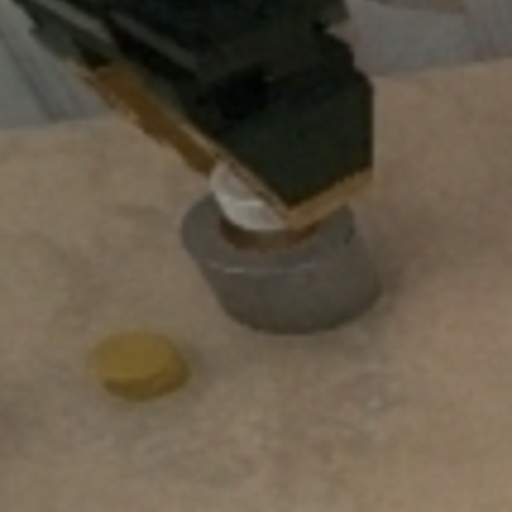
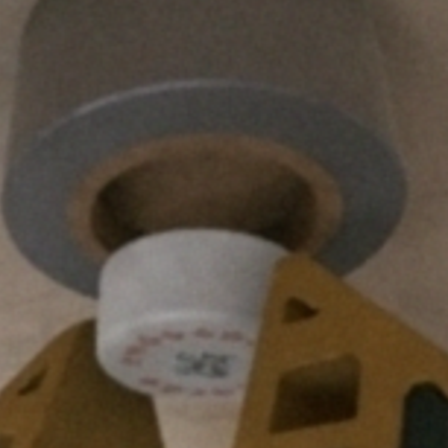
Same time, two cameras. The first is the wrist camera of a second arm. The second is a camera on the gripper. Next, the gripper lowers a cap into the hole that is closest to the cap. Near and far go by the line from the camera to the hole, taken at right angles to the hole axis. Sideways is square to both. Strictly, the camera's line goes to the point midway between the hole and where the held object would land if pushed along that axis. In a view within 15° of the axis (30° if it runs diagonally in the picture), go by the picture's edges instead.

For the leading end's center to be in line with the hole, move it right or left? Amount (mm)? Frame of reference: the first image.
3.5 mm left
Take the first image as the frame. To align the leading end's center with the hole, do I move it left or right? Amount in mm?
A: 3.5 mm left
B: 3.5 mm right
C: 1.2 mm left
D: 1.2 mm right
A
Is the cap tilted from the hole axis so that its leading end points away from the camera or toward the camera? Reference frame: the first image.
away
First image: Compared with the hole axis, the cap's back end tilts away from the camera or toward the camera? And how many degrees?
4.3° toward
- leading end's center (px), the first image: [269, 204]
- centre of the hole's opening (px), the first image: [268, 224]
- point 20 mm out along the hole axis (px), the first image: [245, 180]
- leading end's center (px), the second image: [205, 285]
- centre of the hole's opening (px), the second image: [205, 221]
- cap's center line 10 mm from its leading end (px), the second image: [203, 346]
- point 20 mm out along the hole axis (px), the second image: [211, 342]
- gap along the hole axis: 8.9 mm
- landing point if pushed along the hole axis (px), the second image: [203, 234]
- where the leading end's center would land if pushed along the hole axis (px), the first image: [279, 223]
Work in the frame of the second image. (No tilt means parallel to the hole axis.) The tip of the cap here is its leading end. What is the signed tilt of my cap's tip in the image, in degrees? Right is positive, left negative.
4.2°
